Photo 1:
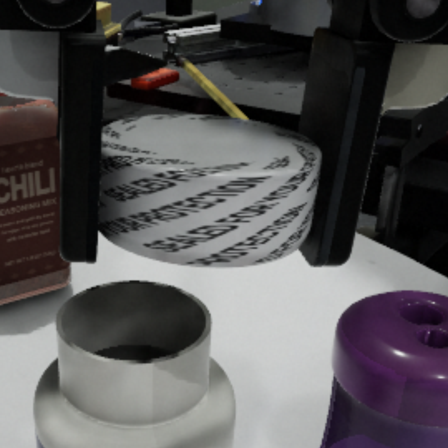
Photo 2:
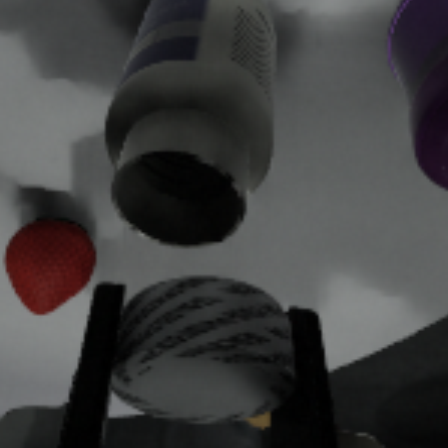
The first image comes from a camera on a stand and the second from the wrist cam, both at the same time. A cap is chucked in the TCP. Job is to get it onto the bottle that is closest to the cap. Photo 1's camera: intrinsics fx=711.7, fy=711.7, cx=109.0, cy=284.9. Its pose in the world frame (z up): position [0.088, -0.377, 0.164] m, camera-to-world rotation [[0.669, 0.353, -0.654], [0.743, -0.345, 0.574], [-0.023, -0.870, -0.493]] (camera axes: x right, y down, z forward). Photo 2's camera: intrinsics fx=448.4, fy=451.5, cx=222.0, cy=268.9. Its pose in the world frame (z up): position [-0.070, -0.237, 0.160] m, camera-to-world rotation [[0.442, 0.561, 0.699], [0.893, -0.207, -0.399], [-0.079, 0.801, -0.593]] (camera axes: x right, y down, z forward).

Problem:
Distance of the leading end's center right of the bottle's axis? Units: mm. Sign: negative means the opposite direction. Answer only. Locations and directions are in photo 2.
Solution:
11
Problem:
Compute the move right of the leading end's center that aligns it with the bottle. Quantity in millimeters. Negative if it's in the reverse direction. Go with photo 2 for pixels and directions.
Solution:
-11
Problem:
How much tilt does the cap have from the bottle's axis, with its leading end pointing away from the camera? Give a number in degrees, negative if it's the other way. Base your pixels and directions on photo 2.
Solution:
3
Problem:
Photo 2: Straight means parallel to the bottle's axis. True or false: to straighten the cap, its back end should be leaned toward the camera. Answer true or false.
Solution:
false
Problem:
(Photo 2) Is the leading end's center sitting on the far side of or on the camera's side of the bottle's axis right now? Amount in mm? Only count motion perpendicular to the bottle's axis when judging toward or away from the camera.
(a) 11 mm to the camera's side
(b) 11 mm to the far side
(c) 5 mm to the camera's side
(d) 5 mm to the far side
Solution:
b
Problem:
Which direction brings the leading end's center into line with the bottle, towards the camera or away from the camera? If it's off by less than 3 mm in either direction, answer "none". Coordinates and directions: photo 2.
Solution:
Towards
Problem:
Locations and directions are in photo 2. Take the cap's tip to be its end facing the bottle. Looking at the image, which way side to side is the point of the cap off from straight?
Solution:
Left
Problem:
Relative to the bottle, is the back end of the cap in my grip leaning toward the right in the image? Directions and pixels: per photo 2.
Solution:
Yes
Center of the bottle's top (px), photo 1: [133, 318]
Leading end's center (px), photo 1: [198, 225]
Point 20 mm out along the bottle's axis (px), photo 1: [132, 234]
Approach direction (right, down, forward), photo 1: [0.02, 0.87, 0.49]
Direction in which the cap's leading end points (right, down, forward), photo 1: [-0.04, 0.89, 0.44]
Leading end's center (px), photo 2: [204, 325]
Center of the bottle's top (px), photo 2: [178, 205]
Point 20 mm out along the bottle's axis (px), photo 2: [165, 270]
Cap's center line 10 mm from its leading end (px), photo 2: [203, 364]
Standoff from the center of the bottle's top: 26 mm
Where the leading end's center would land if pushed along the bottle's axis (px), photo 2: [214, 239]
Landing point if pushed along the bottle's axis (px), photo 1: [193, 342]
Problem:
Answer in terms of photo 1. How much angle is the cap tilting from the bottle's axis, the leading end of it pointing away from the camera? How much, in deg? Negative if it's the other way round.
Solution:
-3
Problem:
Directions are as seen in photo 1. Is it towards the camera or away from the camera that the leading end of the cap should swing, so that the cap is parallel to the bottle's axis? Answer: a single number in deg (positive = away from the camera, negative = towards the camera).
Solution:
3
